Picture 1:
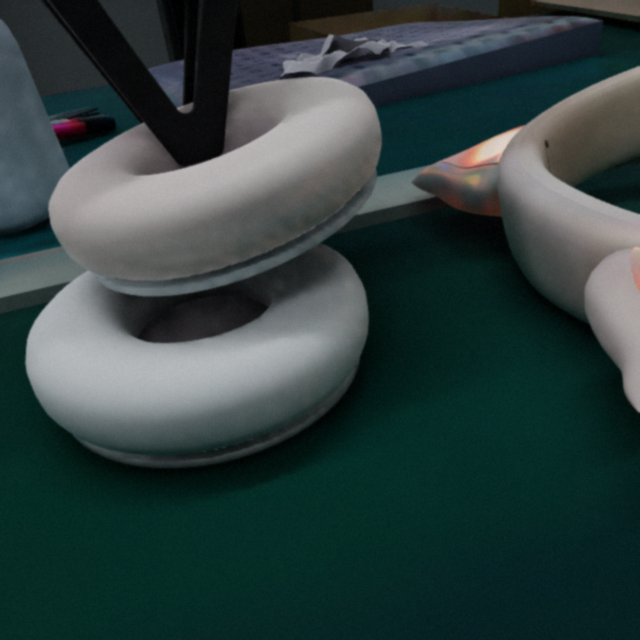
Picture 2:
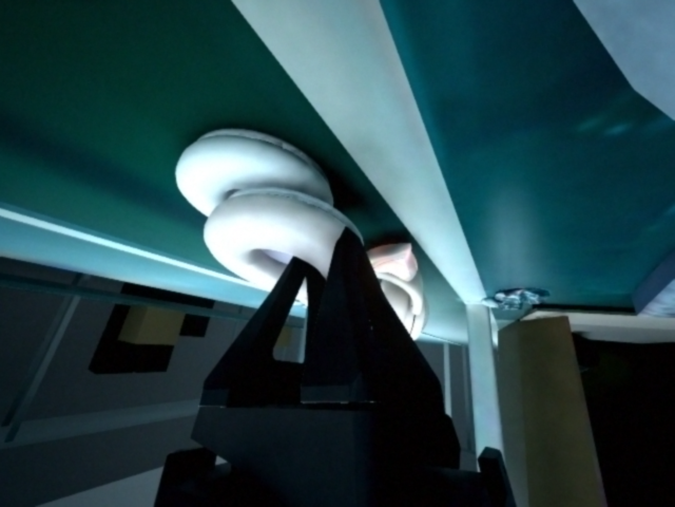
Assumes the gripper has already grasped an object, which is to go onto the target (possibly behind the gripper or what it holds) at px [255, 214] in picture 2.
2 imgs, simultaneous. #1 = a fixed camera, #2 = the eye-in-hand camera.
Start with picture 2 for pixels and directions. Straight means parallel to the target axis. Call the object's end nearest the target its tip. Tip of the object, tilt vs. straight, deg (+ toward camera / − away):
-7°

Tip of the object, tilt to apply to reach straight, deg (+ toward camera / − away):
7°

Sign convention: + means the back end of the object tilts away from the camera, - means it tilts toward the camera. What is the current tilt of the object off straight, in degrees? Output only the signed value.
-7

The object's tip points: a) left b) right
b

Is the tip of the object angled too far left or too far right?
Too far right

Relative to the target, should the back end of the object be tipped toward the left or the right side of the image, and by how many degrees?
Toward the right side, 7 degrees

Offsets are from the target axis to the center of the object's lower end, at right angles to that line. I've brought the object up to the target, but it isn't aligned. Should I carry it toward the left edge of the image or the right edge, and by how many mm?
The left edge, 27.2 mm
